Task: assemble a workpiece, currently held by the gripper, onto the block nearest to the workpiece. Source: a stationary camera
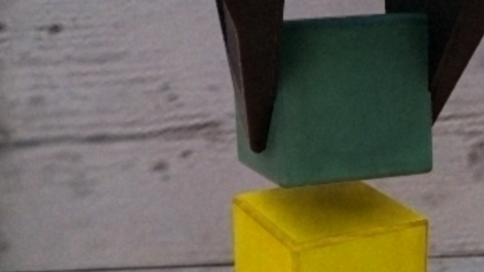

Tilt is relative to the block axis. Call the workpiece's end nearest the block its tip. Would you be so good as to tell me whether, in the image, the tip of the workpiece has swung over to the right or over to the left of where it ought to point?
It has swung 2° over to the right.

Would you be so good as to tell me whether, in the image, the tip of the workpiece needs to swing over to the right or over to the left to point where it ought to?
It needs to swing 2° over to the left.

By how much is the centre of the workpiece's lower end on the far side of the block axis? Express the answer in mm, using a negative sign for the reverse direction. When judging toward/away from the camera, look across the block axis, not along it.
-0.1

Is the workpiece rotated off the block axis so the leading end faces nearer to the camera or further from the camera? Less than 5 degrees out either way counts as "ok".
Nearer

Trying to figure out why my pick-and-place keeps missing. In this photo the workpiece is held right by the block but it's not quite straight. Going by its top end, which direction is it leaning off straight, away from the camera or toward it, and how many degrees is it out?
Away from the camera, 9°

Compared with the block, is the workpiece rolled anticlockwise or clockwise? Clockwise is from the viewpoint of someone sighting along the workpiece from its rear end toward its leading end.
Clockwise

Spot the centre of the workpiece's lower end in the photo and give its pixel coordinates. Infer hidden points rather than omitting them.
(329, 168)

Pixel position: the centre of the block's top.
(325, 205)

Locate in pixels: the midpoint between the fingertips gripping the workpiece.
(325, 124)

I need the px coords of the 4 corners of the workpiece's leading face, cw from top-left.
(236, 163), (368, 150), (435, 174), (280, 191)

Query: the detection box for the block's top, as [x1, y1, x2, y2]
[230, 171, 430, 246]

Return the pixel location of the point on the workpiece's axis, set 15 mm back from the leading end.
(326, 91)

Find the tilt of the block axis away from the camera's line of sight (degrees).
68

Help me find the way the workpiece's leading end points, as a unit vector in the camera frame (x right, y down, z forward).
[0.06, 0.99, 0.13]

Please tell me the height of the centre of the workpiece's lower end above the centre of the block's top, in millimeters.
7.7

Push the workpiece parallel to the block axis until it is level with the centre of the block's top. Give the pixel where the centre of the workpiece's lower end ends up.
(329, 205)
